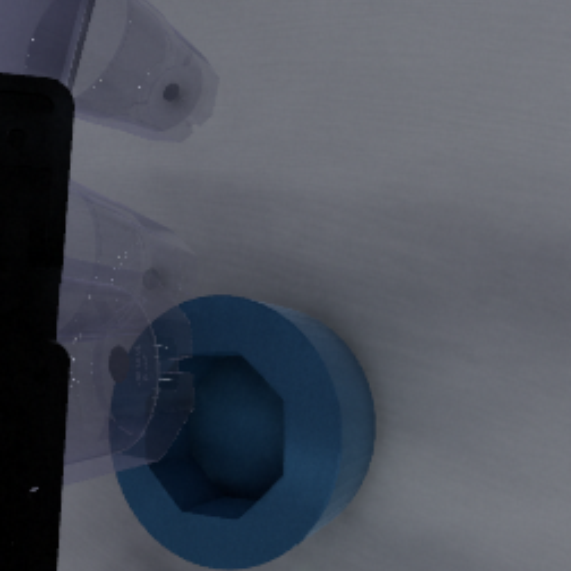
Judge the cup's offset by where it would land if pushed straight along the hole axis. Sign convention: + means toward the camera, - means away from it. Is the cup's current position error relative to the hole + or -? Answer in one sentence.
The error is +.
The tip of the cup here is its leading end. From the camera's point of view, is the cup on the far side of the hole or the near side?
The near side
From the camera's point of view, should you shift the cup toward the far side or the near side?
The far side
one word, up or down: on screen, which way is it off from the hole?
up
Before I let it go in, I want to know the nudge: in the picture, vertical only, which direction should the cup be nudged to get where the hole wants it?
Down
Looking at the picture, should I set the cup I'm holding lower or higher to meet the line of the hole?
lower
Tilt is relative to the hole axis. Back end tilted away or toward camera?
away
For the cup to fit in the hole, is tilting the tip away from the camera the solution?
Yes
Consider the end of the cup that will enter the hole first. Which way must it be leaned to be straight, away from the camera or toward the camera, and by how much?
Away from the camera, 15°
